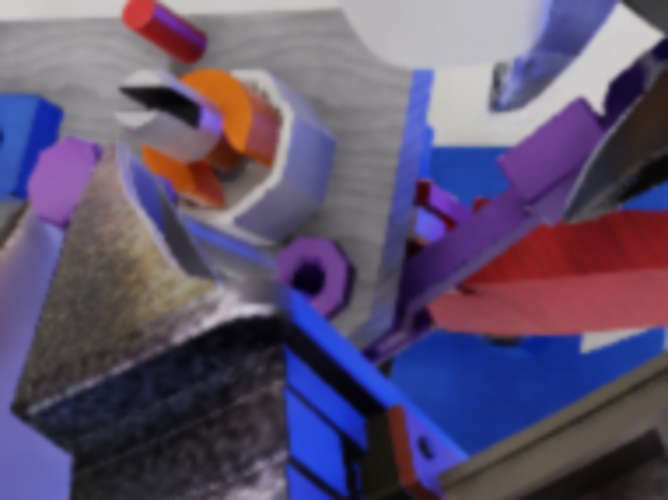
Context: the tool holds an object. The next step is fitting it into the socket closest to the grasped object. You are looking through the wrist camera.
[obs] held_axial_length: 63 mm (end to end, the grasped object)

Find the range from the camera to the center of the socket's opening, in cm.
25.1 cm
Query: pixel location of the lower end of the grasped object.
x=268, y=270
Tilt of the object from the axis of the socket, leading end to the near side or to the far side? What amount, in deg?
far side, 1 deg
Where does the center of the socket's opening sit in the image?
x=305, y=279
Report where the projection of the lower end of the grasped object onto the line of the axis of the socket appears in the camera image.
x=265, y=261
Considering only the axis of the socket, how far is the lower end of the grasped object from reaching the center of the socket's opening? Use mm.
15.9 mm
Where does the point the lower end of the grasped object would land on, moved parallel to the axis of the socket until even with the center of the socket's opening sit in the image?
x=308, y=288
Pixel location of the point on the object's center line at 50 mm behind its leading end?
x=113, y=202
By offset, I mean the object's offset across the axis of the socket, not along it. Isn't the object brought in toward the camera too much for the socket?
Yes
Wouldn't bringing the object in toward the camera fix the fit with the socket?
No
